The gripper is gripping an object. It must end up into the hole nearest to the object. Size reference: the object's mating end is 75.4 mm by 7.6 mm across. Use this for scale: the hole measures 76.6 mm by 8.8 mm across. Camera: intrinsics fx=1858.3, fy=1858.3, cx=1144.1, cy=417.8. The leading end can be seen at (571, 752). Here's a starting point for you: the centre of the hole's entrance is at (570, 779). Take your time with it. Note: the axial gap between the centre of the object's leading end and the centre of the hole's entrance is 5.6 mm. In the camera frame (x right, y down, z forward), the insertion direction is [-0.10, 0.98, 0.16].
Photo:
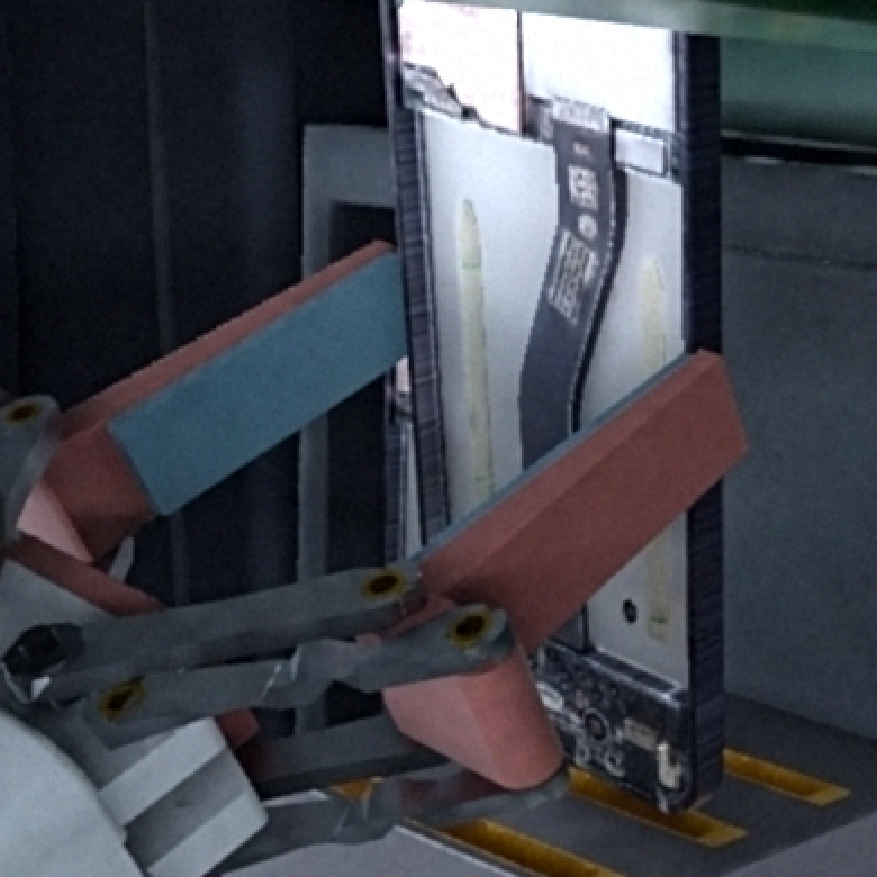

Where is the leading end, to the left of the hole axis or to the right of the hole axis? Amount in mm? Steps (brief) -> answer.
Leading end at (571, 752), hole at (570, 779)
Gap along the axis ≈ 5.6 mm
Pushed straight in, it lands at (570, 779)
Its miss has a component of 0.0 px to the left
Scale that way ≈ 5.3 px/mm
Offset = 0.0 / 5.3 = 0.0 mm
So: 0.0 mm

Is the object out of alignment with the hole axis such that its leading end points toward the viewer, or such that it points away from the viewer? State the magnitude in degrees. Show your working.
If it were straight, the object would be seen about 70° from end-on
It's seen about 58° from end-on
Its back end leans 70 - 58 = 12° toward the viewer, so its leading end points away from the viewer
So: 12° away

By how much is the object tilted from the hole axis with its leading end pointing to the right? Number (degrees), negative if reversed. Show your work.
Leading end at (571, 752)
50 mm back along its center line: (562, 523)
If it were straight, that would be at (584, 504)
The difference has a component of 20.7 px to the left
At about 5.51 px/mm, that's 20.7 / 5.51 = 3.8 mm
Its back end leans asin(3.8 / 50) = 4° that way, so its leading end points to the right
So: 4
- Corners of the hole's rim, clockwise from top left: (424, 735), (460, 726), (728, 826), (695, 839)
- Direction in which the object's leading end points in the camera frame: [-0.08, 0.92, 0.38]
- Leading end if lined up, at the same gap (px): (571, 751)
